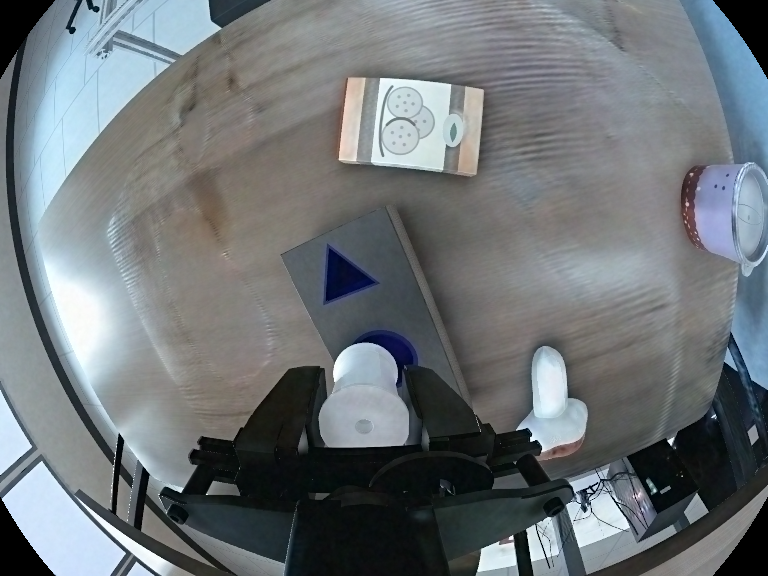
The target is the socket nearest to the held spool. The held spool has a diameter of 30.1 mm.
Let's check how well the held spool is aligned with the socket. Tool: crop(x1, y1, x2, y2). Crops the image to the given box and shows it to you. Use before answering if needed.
crop(290, 270, 510, 490)
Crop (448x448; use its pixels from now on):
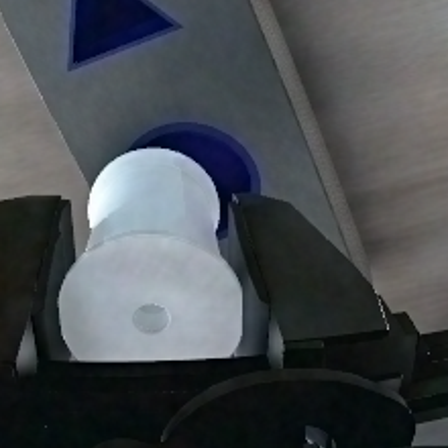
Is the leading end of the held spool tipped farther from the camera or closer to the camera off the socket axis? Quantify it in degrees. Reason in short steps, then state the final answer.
If it were straight, the held spool would be seen about 35° from end-on
It's seen about 21° from end-on
Its back end leans 35 - 21 = 14° closer to the camera, so its leading end points farther from the camera
So: farther, 14 degrees
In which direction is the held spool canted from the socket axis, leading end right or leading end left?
left
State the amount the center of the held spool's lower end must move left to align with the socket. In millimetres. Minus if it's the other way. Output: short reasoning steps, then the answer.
Leading end at (154, 209), socket at (189, 186)
Gap along the axis ≈ 11.9 mm
Pushed straight in, it lands at (162, 183)
Its miss has a component of 26.2 px left
Scale that way ≈ 4.04 px/mm
Offset = 26.2 / 4.04 = 6.5 mm
So: -6.5
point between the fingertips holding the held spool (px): (150, 243)
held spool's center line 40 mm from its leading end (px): (152, 292)
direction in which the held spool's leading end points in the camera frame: [-0.05, -0.09, 0.99]
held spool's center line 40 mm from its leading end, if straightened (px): (113, 327)
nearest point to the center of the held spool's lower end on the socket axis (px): (182, 212)
